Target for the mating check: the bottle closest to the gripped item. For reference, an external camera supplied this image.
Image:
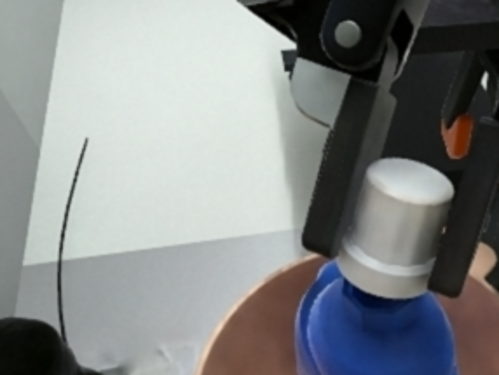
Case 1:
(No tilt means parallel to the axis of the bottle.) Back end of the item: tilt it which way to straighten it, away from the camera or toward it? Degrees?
Toward the camera, 16°
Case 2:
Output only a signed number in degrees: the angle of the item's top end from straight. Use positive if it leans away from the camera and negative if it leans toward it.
16
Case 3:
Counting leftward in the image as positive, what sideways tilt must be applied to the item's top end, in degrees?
13°
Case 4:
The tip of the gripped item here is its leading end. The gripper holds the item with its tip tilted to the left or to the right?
The tip is tilted to the left.
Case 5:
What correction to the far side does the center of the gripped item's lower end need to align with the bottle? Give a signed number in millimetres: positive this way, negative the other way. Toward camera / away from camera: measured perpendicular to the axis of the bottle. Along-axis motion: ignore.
+1
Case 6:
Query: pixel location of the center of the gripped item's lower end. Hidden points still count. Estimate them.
x=387, y=265
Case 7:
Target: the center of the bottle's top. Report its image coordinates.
x=381, y=281
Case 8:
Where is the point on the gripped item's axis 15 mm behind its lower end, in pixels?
x=402, y=212
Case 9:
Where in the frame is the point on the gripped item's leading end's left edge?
x=335, y=256
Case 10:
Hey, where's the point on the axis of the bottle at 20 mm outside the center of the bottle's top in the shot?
x=380, y=228
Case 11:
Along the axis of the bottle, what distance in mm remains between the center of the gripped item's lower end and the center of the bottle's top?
8 mm
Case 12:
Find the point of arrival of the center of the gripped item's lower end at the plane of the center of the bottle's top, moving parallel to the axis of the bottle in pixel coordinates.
x=387, y=284
